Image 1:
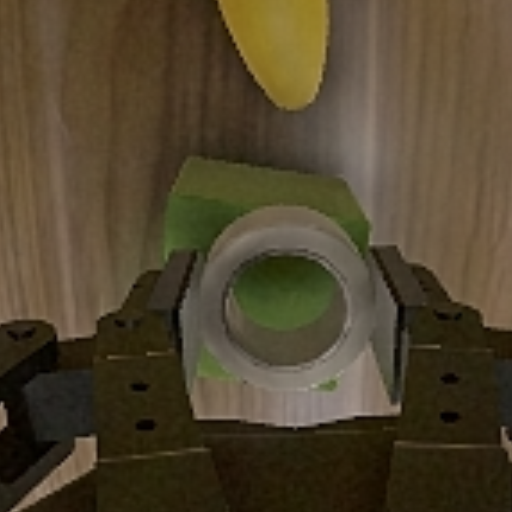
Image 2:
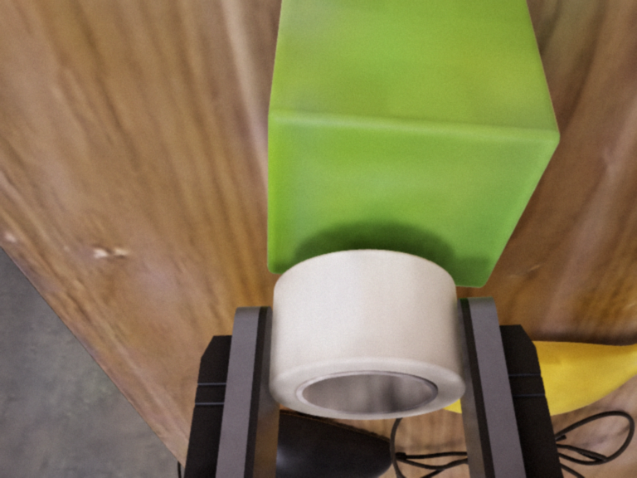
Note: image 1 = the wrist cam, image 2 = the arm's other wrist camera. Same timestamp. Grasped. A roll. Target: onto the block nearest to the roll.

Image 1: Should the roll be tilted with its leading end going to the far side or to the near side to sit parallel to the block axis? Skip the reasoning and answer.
Near side

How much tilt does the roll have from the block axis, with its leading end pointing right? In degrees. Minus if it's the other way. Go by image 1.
1

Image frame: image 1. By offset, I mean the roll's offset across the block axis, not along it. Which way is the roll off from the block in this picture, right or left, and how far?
Right, 7.4 mm

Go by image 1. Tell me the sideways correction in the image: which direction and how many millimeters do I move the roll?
Left, 7.4 mm

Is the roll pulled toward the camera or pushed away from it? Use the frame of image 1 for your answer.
pulled

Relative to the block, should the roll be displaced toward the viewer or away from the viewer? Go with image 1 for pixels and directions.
Away from the viewer
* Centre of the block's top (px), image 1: (256, 302)
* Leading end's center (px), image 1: (283, 281)
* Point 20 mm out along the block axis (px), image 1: (257, 335)
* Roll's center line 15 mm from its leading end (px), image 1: (285, 300)
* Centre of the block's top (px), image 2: (393, 217)
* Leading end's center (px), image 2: (364, 292)
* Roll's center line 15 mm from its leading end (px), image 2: (365, 357)
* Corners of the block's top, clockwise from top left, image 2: (267, 116), (565, 138), (484, 290), (266, 276)
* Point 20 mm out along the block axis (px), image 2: (396, 297)
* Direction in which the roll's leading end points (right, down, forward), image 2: [0.01, -0.86, 0.50]
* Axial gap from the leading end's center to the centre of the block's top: 11.9 mm
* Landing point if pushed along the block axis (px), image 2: (363, 248)
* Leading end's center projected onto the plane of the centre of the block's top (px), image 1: (281, 264)
